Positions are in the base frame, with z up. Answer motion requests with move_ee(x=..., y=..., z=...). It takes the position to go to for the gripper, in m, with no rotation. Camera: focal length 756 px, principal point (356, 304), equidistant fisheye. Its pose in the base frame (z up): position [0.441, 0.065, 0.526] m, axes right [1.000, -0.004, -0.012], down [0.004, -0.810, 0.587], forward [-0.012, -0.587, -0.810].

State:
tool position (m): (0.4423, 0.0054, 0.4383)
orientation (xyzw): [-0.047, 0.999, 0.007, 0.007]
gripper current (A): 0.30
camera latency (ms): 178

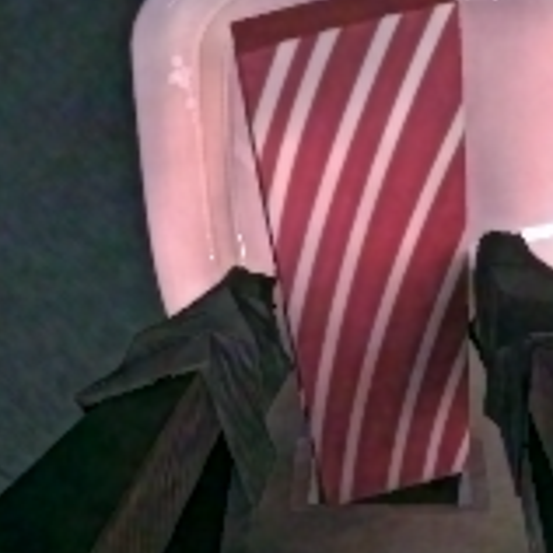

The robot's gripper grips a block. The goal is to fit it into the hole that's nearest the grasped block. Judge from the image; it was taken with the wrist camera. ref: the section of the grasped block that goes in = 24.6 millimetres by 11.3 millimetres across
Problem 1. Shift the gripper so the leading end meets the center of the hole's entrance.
move_ee(x=0.4423, y=0.0035, z=0.4387)
